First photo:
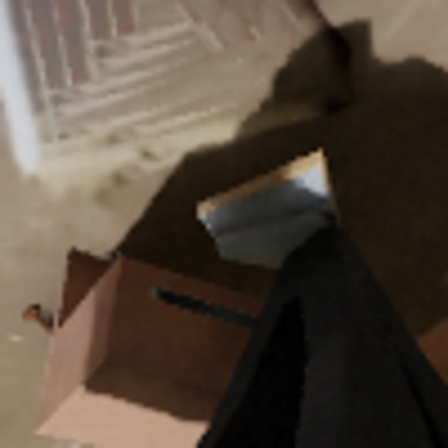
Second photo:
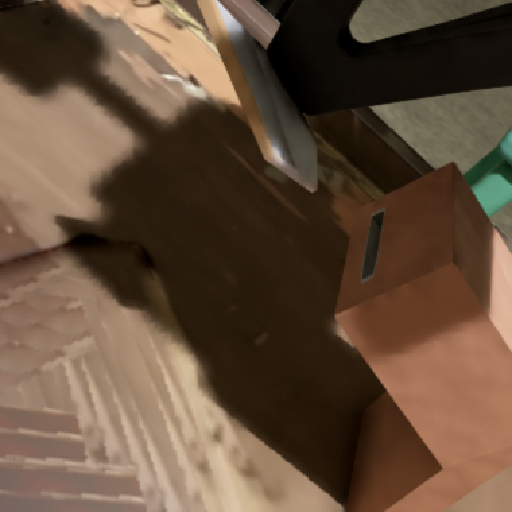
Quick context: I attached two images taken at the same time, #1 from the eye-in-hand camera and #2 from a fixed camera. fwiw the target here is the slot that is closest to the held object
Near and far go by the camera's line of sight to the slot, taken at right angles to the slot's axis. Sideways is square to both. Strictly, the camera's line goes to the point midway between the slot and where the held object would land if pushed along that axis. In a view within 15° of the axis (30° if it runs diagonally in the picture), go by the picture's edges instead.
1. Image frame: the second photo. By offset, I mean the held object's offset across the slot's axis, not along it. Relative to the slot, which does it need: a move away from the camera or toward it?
away
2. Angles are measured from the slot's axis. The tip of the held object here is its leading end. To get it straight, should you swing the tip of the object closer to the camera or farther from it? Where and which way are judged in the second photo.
closer
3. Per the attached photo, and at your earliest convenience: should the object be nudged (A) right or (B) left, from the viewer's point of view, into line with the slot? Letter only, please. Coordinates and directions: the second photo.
A
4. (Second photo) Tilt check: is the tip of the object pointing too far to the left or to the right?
left
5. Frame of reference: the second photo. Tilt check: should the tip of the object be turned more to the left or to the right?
right
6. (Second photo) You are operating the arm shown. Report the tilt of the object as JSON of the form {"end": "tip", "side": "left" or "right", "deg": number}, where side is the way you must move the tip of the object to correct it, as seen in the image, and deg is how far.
{"end": "tip", "side": "right", "deg": 2}
